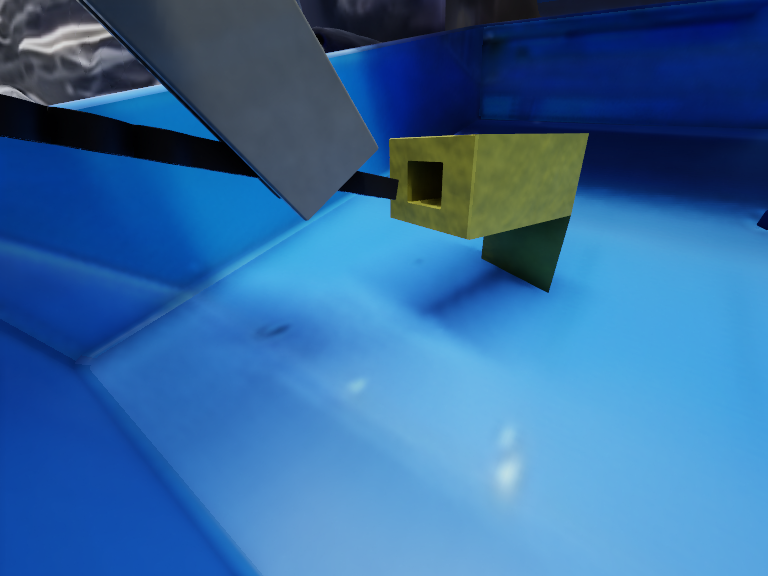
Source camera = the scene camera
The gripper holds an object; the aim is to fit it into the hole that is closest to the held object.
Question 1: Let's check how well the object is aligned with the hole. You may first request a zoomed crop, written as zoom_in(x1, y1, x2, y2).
zoom_in(340, 140, 470, 270)
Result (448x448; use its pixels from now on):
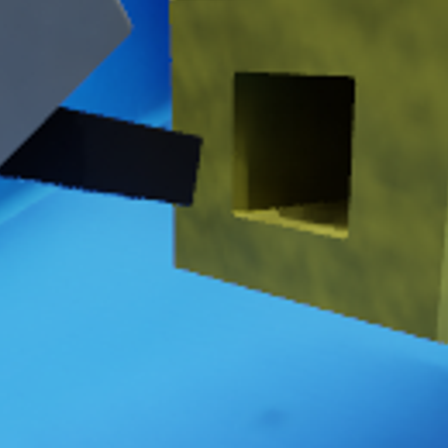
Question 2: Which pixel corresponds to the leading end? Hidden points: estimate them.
(167, 169)
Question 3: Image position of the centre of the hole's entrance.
(288, 152)
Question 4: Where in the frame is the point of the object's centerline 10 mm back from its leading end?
(48, 147)
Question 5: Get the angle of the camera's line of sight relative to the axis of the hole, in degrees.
50 degrees
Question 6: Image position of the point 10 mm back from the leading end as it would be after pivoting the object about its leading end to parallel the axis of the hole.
(46, 182)
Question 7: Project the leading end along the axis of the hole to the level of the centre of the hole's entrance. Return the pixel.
(231, 162)
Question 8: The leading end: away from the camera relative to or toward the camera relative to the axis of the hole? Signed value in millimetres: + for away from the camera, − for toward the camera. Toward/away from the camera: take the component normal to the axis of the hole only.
7
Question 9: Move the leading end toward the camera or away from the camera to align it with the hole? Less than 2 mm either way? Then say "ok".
Toward
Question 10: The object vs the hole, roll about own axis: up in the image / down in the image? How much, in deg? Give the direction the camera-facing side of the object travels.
Up, 3 degrees
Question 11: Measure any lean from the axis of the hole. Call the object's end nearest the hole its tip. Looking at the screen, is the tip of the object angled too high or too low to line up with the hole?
Too low
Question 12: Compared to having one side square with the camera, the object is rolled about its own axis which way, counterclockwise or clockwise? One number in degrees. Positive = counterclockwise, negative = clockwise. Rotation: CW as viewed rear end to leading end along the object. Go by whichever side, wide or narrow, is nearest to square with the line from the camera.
3
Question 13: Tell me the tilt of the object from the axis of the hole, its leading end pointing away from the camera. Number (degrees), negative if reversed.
2
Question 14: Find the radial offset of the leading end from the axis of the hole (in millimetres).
7 mm
